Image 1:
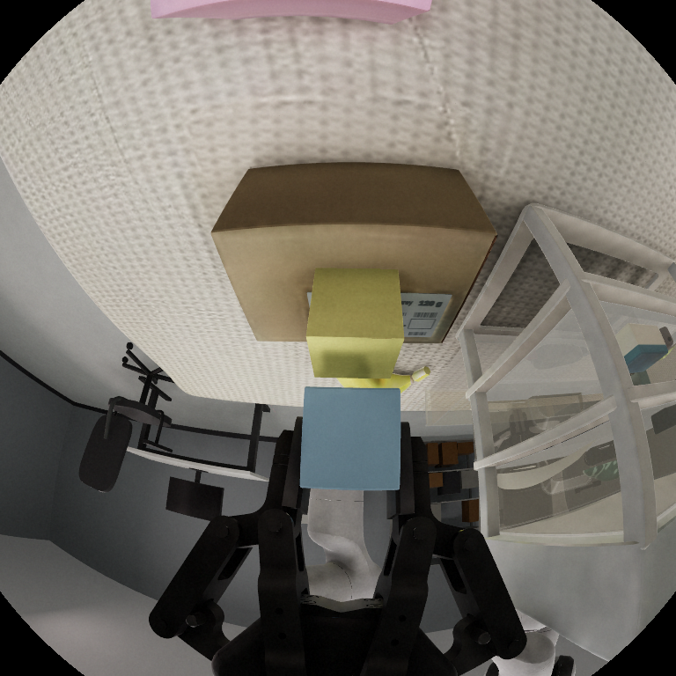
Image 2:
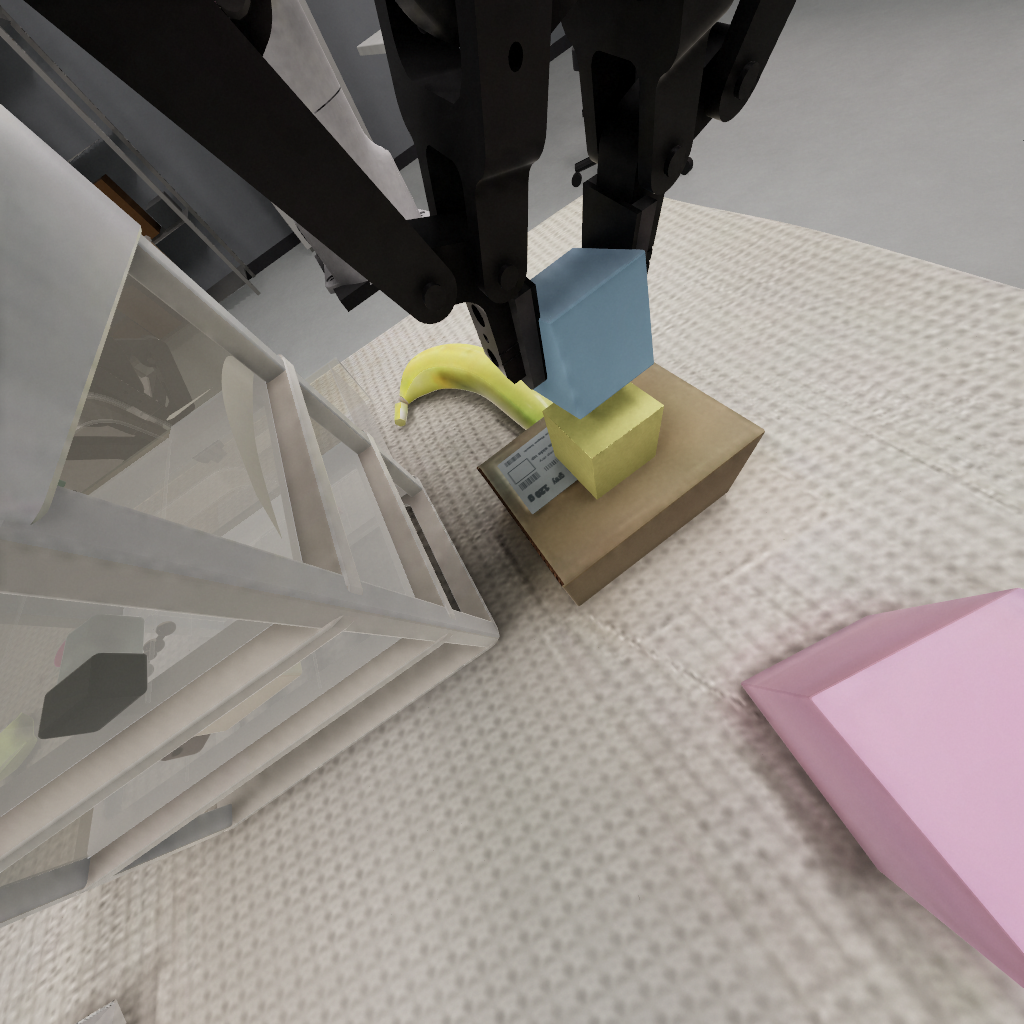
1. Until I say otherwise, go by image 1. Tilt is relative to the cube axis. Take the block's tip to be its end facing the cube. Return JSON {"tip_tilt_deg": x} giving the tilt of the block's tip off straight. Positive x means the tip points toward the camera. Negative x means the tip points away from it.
{"tip_tilt_deg": 12}

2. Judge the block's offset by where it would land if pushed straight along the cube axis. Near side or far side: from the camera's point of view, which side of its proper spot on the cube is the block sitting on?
Far side
